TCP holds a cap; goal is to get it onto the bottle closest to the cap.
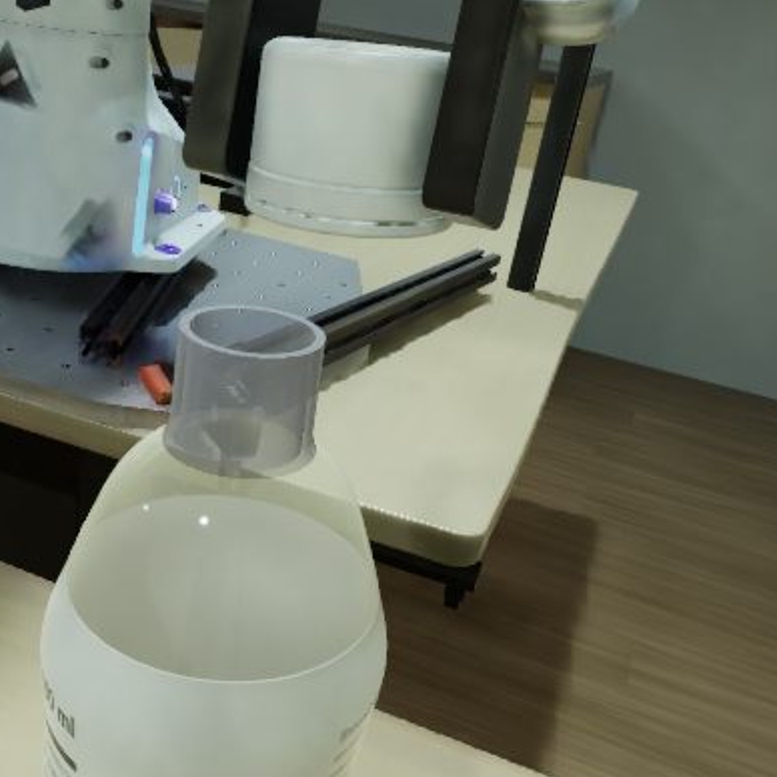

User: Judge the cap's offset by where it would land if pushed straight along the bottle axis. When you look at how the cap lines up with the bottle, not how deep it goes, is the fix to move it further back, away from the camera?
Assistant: Yes
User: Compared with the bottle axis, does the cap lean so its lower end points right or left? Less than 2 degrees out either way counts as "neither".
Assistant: right
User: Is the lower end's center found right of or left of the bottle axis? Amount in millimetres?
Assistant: 12.6 mm right
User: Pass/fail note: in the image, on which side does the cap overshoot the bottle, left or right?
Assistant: Right
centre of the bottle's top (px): (253, 329)
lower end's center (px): (348, 214)
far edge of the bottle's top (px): (259, 305)
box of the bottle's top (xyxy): [179, 303, 325, 357]
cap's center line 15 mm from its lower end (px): (359, 111)
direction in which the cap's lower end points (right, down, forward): [-0.09, 0.90, 0.42]
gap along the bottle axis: 22.9 mm
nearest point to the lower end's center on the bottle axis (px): (269, 193)
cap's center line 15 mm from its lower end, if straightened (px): (364, 112)
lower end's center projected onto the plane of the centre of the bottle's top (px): (327, 353)
